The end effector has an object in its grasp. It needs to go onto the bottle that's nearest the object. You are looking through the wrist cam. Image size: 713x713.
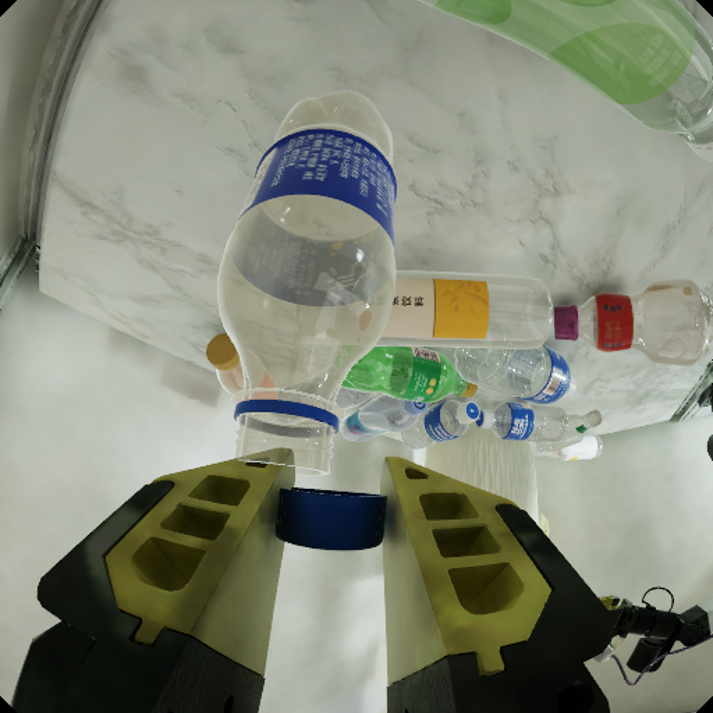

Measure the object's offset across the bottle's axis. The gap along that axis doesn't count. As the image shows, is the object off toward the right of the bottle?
Yes

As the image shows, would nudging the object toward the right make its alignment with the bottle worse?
Yes

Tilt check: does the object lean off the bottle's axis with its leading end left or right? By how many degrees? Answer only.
left, 1 deg

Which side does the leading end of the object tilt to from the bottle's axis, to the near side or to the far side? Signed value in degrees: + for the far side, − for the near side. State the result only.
-4

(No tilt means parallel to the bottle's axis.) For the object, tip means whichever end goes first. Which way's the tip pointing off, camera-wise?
Toward the camera.

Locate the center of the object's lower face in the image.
(331, 492)

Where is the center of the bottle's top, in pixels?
(280, 469)

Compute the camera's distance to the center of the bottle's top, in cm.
8.9 cm

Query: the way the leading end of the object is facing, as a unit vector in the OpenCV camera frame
[0.07, -0.93, 0.36]

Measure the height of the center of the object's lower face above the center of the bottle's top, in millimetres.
4 mm

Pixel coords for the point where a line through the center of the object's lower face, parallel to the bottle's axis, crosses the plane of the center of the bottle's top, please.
(332, 475)

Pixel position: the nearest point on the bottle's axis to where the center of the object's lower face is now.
(279, 486)
